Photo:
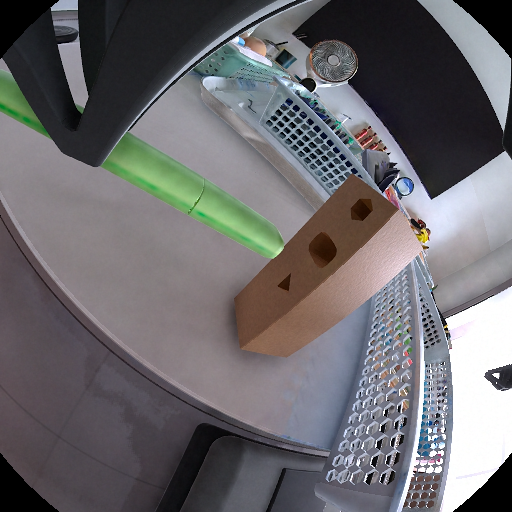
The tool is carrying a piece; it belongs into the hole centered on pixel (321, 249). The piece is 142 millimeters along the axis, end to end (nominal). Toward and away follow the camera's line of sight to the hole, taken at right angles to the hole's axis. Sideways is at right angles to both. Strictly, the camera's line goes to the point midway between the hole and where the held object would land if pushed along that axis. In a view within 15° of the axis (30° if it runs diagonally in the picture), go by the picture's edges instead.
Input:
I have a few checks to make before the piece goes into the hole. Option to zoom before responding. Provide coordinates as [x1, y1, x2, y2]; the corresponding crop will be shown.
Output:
[130, 80, 430, 380]
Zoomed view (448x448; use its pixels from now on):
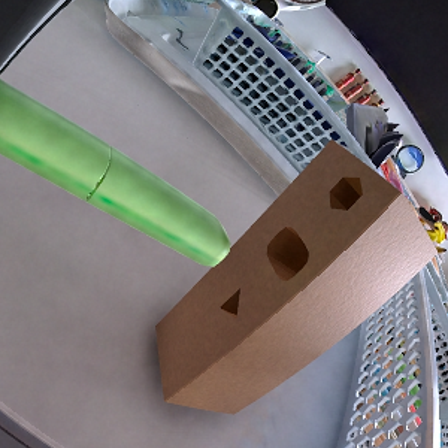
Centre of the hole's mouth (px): [286, 252]
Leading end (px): [217, 245]
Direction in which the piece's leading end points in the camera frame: [0.74, 0.41, 0.54]
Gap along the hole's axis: 0.021 m
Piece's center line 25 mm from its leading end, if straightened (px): [138, 201]
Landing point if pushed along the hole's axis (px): [267, 274]
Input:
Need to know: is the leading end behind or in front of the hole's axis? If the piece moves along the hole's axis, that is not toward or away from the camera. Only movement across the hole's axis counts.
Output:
Behind
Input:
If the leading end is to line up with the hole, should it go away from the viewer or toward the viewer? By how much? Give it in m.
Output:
0.002 m toward
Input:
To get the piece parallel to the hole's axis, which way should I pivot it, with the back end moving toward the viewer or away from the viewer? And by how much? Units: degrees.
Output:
4° away
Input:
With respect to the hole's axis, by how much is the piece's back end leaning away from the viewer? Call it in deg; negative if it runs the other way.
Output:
-4
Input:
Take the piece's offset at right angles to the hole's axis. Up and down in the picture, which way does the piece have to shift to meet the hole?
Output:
Up
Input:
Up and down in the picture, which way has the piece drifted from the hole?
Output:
Down
